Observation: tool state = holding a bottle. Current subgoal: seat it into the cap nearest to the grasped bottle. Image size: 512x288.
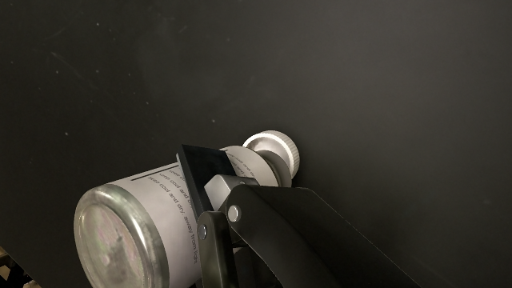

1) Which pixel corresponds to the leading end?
(266, 177)

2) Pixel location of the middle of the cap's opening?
(265, 162)

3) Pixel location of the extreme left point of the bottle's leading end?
(243, 172)

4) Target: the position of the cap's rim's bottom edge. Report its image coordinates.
(265, 187)

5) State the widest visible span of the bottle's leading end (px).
57 px

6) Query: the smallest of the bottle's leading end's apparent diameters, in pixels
45 px

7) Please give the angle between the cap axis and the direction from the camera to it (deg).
26.8°

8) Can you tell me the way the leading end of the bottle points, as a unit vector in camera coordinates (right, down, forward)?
[0.56, -0.18, 0.81]

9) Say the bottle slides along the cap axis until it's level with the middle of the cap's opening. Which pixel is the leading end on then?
(276, 170)

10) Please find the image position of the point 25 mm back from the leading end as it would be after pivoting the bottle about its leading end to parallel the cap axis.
(249, 189)

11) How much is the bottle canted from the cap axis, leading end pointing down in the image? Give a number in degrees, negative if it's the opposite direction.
-1.2

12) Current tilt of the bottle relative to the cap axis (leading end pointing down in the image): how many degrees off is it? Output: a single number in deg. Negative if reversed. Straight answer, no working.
-1.2

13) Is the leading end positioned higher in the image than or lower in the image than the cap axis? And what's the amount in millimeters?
lower, 4.7 mm

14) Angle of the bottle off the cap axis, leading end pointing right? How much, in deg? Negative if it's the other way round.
+9.8

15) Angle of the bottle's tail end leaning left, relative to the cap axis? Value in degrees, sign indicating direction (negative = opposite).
+9.8

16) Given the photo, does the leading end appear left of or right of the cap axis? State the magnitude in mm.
right, 7.8 mm

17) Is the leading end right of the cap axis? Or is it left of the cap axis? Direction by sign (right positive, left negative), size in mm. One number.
+7.8
